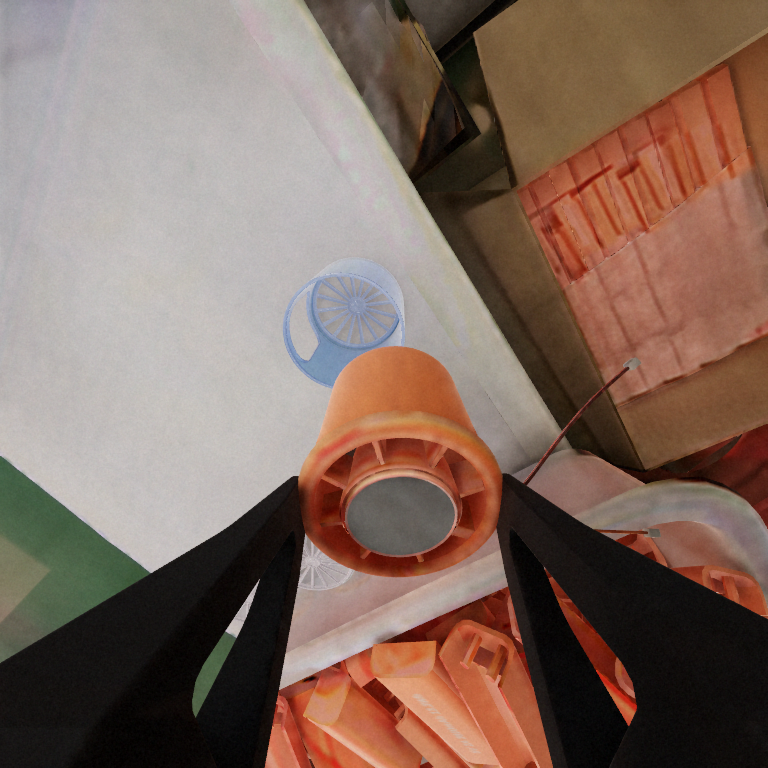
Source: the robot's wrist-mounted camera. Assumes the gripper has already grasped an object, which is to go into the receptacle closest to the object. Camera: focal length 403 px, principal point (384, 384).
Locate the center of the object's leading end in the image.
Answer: (394, 403)
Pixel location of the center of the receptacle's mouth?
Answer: (343, 335)
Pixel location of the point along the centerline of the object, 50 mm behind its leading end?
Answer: (399, 494)
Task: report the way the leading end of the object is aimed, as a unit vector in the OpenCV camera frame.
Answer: [-0.01, -0.47, 0.88]
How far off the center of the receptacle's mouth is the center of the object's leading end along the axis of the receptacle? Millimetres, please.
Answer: 34 mm
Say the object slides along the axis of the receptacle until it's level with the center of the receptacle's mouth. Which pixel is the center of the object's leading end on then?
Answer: (396, 368)
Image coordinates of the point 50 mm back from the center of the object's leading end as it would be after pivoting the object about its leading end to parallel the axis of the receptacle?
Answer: (389, 487)
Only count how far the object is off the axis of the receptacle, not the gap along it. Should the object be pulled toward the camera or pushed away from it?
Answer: pulled
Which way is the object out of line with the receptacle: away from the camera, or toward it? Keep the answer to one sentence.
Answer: It is out of line away from the camera.
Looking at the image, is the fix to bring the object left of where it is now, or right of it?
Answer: The fix is to bring it left.
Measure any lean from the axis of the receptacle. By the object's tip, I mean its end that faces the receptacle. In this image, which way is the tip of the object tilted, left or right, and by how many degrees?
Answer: Left, 4 degrees
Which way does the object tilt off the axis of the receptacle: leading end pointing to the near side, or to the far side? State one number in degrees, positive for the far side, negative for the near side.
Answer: -2
